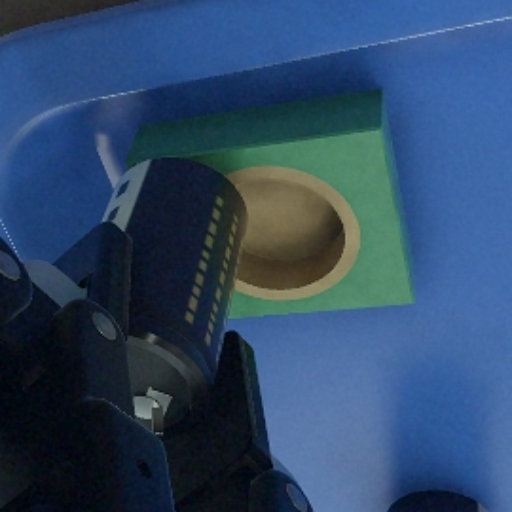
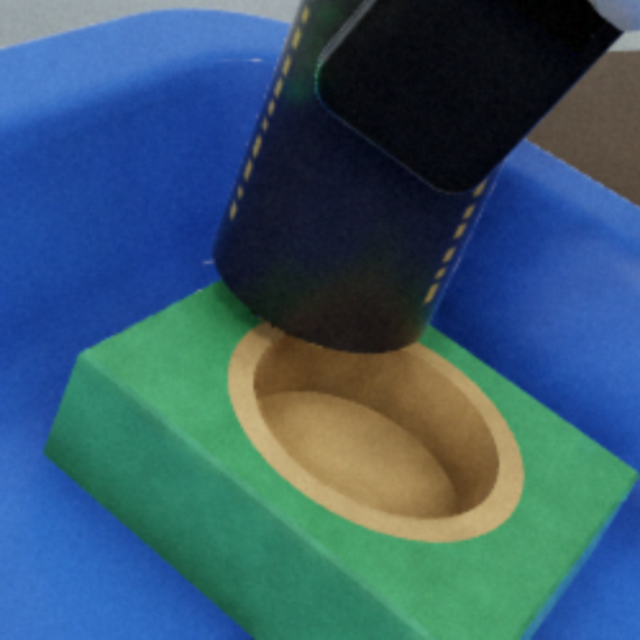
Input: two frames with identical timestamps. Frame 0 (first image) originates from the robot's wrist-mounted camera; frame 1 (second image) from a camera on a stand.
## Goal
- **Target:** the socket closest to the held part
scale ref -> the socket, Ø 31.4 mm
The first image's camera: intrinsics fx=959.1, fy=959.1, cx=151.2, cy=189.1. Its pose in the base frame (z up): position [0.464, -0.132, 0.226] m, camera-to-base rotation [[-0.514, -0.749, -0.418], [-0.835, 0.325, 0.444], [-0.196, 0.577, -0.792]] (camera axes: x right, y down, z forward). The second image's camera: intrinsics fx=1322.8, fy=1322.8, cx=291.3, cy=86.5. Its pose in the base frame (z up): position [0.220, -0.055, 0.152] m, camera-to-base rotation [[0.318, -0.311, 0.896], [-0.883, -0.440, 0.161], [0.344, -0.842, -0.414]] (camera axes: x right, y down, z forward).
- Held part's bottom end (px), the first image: (179, 211)
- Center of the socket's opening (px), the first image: (273, 236)
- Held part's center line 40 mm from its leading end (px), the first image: (139, 342)
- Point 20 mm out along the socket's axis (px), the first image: (263, 296)
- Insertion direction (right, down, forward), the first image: [0.20, -0.58, 0.79]
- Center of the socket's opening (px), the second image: (377, 416)
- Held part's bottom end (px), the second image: (320, 281)
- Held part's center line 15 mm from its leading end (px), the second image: (358, 188)
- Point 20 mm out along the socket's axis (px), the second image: (442, 286)
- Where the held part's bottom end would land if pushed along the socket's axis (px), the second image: (312, 299)
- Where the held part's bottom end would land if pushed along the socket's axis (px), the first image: (182, 203)
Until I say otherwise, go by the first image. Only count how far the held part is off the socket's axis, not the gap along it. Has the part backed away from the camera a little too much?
No
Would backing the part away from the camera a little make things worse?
No
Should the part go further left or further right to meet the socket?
right
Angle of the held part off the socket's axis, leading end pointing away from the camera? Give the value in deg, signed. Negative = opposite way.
-1
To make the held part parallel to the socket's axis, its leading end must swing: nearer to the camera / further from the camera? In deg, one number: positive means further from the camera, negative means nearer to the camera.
1
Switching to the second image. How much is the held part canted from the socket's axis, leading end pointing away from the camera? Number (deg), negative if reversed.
1
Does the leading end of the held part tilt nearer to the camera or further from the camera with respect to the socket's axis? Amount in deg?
Further, 1°
